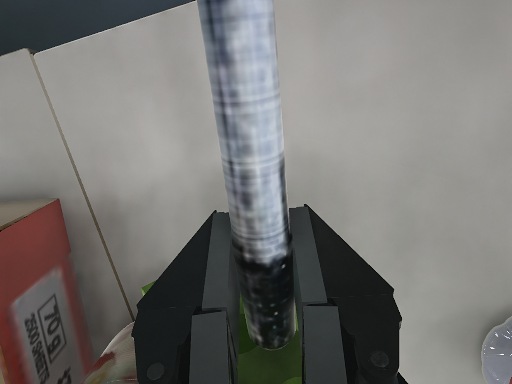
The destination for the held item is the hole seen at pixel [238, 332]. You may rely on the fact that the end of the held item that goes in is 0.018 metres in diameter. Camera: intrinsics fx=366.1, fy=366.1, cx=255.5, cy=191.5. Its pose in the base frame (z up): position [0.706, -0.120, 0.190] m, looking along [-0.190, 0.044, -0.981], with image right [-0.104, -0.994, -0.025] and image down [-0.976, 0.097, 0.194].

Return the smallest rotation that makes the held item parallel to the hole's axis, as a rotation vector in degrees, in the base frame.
[0, -2, 0]
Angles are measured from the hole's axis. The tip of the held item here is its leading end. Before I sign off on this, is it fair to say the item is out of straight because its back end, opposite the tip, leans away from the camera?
Yes
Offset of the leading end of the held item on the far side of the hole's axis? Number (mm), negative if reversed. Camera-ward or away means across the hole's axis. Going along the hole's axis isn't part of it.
-6.0
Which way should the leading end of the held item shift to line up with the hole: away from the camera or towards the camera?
Away
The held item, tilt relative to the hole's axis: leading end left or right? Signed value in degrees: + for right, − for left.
-1
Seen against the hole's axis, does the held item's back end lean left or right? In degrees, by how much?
1° right
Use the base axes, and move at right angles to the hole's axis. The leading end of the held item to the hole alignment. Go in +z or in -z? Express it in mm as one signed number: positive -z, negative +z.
4.3
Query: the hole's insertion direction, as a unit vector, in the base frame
[-0.96, 0.00, -0.28]
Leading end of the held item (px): [272, 335]
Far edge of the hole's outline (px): [236, 313]
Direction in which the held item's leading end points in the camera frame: [0.10, 0.89, 0.44]
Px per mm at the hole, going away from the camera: 2.1
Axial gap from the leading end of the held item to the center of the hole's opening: 2.5 mm
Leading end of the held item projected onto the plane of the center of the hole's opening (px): [273, 340]
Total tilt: 2°
